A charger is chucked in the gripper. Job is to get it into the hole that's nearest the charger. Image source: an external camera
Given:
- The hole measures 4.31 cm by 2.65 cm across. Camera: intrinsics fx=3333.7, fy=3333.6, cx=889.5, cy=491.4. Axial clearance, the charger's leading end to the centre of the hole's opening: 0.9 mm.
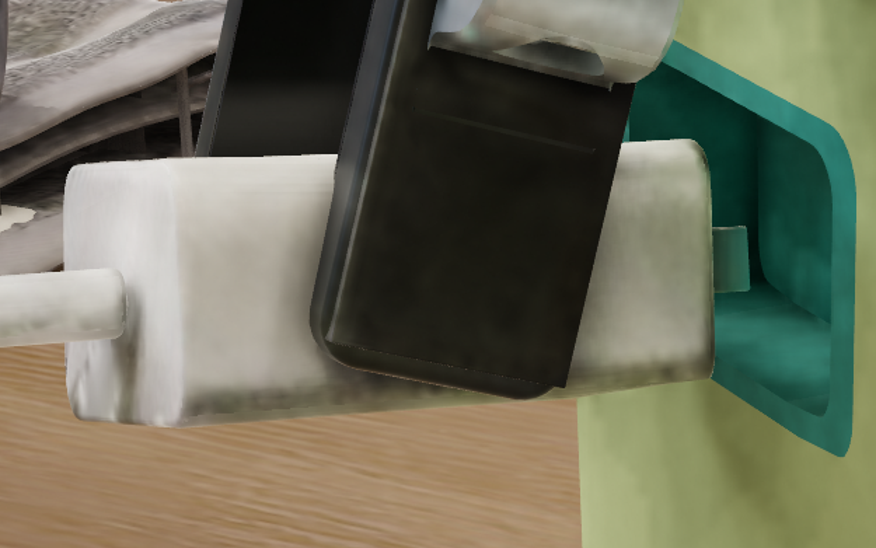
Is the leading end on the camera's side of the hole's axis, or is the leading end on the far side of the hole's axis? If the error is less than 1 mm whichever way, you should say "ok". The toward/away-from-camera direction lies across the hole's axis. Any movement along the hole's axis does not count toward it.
ok

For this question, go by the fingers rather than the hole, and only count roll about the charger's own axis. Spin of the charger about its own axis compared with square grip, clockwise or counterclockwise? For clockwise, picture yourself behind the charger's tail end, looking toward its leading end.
counterclockwise

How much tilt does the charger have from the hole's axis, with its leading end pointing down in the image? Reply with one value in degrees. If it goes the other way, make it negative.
5

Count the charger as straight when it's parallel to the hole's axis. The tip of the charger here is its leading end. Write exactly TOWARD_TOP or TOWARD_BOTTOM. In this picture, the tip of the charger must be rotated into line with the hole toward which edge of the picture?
TOWARD_TOP

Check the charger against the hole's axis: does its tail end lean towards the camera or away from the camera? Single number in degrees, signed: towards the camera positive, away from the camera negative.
0

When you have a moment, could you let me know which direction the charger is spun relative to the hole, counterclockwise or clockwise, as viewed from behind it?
Counterclockwise
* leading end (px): (719, 259)
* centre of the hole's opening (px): (725, 231)
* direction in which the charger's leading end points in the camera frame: [0.89, -0.08, 0.44]
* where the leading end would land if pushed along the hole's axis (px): (728, 258)
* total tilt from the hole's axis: 5°
